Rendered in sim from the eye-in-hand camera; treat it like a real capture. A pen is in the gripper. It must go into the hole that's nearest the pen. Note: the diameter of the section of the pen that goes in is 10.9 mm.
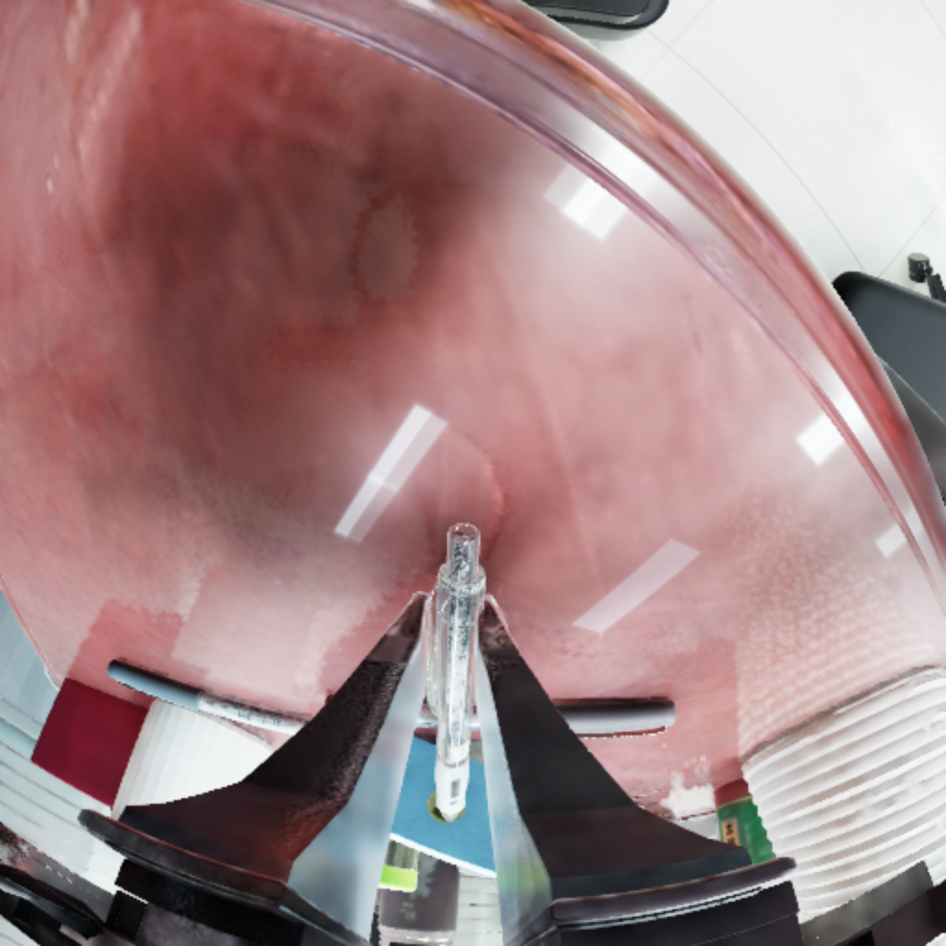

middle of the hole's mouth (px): (446, 805)
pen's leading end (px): (449, 818)
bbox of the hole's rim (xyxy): [429, 790, 462, 820]
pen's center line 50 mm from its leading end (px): (451, 765)
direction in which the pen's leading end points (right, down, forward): [-0.05, 0.90, 0.44]
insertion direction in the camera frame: [-0.06, 0.77, 0.64]
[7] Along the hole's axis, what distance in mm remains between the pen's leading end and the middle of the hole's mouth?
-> Can't tell exactly when looking along the axis: about 0 to 11 mm. A look from the side would settle it.
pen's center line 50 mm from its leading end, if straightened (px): (453, 797)
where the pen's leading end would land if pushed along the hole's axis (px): (449, 820)
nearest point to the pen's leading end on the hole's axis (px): (446, 802)
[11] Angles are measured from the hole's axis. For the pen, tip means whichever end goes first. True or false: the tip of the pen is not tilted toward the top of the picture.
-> True
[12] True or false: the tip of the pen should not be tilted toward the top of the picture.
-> False
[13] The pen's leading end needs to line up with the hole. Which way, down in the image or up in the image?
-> up
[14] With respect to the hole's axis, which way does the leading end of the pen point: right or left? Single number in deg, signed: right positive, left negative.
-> 1
